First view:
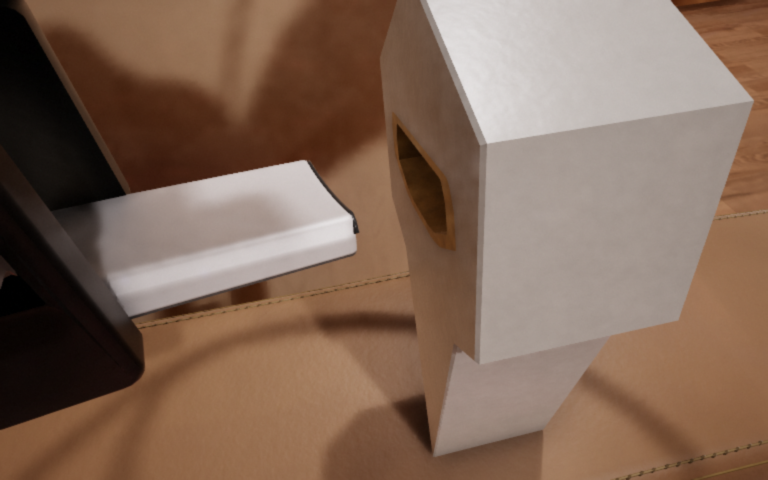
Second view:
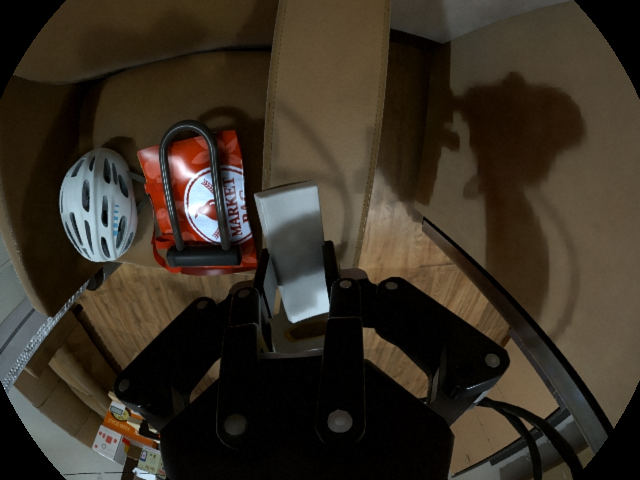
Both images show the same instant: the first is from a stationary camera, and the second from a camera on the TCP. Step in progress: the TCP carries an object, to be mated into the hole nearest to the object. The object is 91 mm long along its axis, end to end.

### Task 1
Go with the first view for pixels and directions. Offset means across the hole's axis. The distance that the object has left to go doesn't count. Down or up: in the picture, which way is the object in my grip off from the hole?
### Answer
down
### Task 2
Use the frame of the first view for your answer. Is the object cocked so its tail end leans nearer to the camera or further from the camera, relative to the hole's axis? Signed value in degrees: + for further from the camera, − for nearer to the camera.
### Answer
-12
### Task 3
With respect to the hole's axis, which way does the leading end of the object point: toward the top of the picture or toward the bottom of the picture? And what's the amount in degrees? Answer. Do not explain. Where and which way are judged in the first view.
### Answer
Up, 4°
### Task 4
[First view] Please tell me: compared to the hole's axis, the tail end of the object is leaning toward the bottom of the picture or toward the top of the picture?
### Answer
Down
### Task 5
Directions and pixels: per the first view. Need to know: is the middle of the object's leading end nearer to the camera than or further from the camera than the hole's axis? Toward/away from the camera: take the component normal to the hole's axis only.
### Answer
Nearer
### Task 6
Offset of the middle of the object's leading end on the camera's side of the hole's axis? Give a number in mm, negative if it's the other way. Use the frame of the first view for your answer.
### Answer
3
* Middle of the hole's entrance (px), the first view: (418, 180)
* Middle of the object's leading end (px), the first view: (333, 203)
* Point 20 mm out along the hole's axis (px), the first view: (316, 198)
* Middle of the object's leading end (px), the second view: (310, 314)
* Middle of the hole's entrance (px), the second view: (313, 330)
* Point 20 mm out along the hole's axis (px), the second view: (315, 310)
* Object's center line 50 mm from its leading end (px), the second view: (298, 255)
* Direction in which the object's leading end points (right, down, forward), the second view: [0.11, 0.85, 0.52]
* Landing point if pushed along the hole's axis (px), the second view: (309, 330)
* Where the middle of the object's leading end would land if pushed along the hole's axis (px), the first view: (422, 188)
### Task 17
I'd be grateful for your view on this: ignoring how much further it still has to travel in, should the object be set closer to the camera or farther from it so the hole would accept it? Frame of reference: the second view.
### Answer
farther
